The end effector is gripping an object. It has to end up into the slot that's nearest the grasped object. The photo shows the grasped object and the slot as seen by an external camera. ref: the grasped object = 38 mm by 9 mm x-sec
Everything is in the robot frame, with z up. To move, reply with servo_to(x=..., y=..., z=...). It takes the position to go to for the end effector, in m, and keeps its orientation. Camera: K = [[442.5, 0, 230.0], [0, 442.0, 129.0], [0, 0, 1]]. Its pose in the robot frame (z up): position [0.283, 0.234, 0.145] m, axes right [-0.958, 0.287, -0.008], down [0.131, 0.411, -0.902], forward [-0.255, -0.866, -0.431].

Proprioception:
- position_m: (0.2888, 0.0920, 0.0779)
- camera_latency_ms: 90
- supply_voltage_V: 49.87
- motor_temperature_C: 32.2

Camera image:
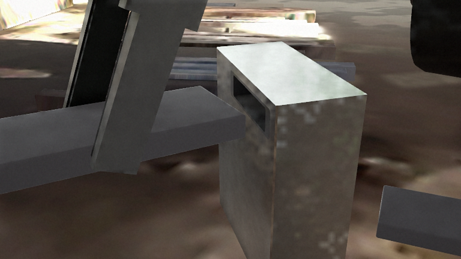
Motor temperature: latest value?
32.2 C
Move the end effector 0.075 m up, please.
servo_to(x=0.2888, y=0.0920, z=0.1529)
